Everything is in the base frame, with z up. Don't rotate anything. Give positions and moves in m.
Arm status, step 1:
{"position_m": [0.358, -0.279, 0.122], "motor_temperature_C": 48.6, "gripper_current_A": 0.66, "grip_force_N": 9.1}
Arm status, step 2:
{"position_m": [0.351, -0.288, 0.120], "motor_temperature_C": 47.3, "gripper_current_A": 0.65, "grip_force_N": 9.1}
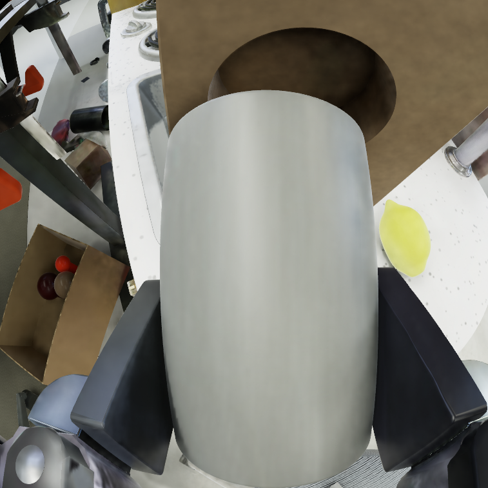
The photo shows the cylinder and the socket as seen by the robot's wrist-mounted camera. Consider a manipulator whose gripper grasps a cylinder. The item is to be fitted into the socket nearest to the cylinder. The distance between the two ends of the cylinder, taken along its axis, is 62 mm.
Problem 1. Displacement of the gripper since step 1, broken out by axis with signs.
[-0.007, -0.009, -0.002]

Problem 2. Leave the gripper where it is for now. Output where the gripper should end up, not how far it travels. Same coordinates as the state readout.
[0.351, -0.288, 0.120]
